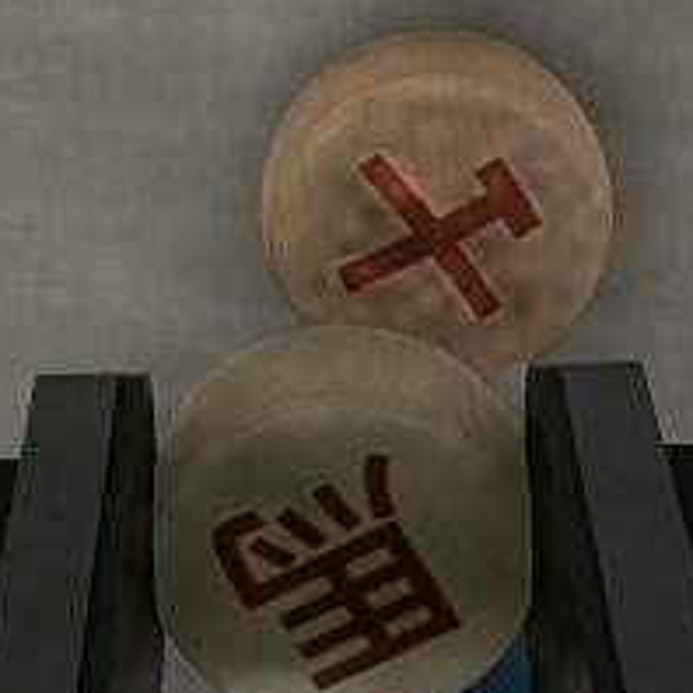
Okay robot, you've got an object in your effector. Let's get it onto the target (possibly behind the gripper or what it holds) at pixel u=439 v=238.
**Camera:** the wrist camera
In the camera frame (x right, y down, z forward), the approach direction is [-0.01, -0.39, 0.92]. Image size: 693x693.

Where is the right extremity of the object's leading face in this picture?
(526, 469)
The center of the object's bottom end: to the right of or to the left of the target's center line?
Left
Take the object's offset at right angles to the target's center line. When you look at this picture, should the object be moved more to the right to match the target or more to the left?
right
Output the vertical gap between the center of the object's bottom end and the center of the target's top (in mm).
16 mm
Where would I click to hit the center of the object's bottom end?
(340, 482)
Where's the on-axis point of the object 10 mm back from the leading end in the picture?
(343, 569)
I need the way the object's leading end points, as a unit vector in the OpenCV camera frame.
[-0.01, -0.39, 0.92]
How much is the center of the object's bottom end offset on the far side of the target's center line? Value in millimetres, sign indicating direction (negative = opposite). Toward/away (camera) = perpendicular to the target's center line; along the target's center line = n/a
10
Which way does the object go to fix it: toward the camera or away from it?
Toward the camera, 10 mm.
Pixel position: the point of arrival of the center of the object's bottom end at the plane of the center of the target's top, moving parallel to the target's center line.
(337, 366)
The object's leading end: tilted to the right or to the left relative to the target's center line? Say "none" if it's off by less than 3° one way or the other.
none
